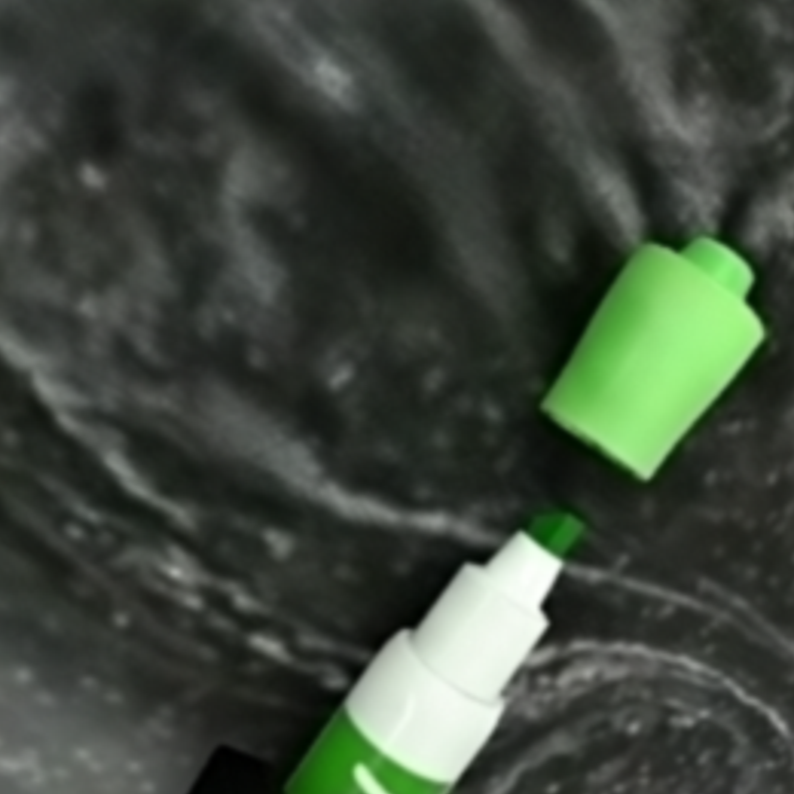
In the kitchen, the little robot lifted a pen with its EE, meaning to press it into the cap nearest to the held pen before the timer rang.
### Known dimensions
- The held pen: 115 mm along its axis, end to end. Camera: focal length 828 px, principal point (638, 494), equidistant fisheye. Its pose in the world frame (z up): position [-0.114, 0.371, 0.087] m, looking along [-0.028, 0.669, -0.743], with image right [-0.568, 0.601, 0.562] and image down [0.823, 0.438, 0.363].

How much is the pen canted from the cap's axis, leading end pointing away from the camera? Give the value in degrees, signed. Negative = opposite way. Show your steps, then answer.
If it were straight, the pen would be seen about 92° from end-on
It's seen about 91° from end-on
Its tail end leans 92 - 91 = 1° nearer to the camera, so its leading end points further from the camera
Answer: 1

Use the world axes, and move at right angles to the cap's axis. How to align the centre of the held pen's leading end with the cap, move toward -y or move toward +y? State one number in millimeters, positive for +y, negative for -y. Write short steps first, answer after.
Move to the right ≈ -2.6 mm, along [0.00, 0.79, 0.62]
Move further from the camera ≈ 1.9 mm, along [0.00, 0.62, -0.79]
y: -2.6 × 0.79 + 1.9 × 0.62 = -0.9 mm
Answer: -0.9

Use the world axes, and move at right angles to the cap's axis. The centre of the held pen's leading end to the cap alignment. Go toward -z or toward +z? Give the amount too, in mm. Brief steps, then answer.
Move to the right ≈ -2.6 mm, along [0.00, 0.79, 0.62]
Move further from the camera ≈ 1.9 mm, along [0.00, 0.62, -0.79]
z: -2.6 × 0.62 + 1.9 × -0.79 = -3.1 mm
Answer: -z, 3.1 mm

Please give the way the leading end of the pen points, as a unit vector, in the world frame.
[-1.00, 0.04, 0.00]

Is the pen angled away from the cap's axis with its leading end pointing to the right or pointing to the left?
Right

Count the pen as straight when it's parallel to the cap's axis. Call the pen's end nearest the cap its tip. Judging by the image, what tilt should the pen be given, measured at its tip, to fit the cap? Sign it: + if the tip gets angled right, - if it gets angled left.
-2°

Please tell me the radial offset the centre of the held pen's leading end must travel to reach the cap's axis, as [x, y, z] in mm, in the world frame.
[0.0, -0.9, -3.1]
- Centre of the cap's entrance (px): (592, 444)
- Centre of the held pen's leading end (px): (571, 515)
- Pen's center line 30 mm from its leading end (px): (424, 716)
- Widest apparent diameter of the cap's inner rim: 108 px
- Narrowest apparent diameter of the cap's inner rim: 5 px
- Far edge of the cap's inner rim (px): (592, 446)
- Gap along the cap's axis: 8.3 mm
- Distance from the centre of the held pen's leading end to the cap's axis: 3.2 mm
